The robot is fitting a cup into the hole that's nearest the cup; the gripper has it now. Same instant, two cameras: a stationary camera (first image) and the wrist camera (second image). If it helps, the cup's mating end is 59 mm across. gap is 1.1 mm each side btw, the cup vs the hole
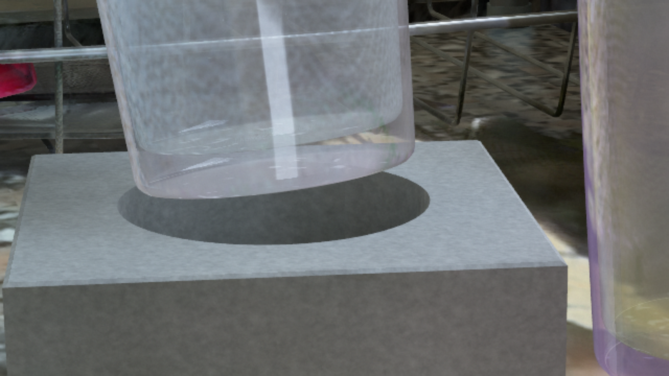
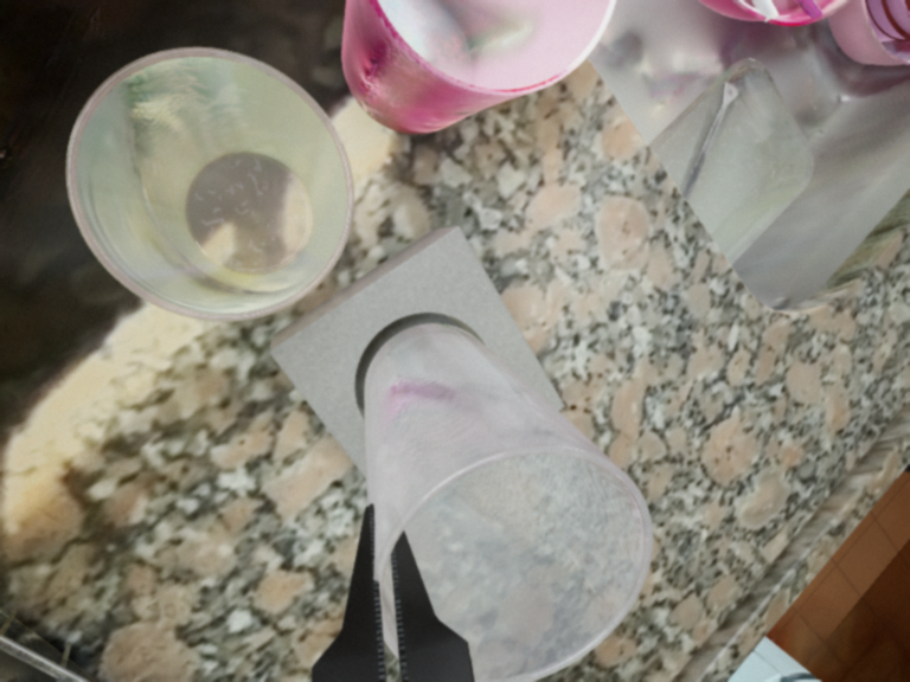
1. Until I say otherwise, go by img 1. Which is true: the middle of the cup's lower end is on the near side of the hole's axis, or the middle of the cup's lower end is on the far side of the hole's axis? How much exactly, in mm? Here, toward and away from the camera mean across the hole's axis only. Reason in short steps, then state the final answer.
Img 1: leading end at [276, 174], hole at [274, 200]
Img 2: leading end at [430, 384], hole at [426, 383]
Let g be the gap along the axis, d the offset away from img 1's camera, and s the offset to the right in img 1
s ≈ 0.6 mm
In img 1 it looks 4.9 mm out along the axis: 0.96 g + 0.27 d = 4.9
In img 2 it looks 0.7 mm across the axis (right is positive): -0.97 d + 0.23 s = 0.7
Solving: g = 5.3 mm, d = -0.6 mm
Answer: near side, 0.6 mm
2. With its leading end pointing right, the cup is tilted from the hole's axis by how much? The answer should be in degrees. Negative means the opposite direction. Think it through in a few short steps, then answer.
Leading end at [276, 174]
30 mm back along its center line: [256, 22]
If it were straight, that would be at [273, 23]
The difference has a component of 17.1 px left
At about 5.21 px/mm, that's 17.1 / 5.21 = 3.3 mm
Its rear end leans asin(3.3 / 30) = 6° that way, so its leading end points right
Answer: 6
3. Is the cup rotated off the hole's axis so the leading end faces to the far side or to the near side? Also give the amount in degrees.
near side, 7°
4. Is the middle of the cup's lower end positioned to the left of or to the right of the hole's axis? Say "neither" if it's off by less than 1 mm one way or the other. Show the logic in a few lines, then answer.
Leading end at [276, 174], hole at [274, 200]
Gap along the axis ≈ 5.3 mm
Pushed straight in, it lands at [277, 200]
Its miss has a component of 3.1 px right
Scale that way ≈ 5.1 px/mm
Offset = 3.1 / 5.1 = 0.6 mm
Answer: neither
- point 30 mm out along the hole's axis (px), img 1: [271, 49]
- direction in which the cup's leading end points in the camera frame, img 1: [0.12, 0.98, 0.14]
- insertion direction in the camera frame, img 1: [0.01, 0.97, 0.26]
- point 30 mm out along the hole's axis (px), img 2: [445, 402]
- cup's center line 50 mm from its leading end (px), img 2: [457, 442]
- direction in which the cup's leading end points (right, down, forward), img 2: [-0.23, -0.31, 0.92]
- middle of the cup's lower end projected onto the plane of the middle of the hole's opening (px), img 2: [427, 381]
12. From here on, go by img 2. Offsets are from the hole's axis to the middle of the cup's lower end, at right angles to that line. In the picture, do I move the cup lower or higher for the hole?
Move it lower in the picture.
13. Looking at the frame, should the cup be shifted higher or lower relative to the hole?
Lower
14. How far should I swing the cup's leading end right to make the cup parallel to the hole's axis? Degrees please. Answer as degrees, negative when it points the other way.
-3
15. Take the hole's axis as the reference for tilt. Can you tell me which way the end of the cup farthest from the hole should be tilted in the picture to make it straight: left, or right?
Right
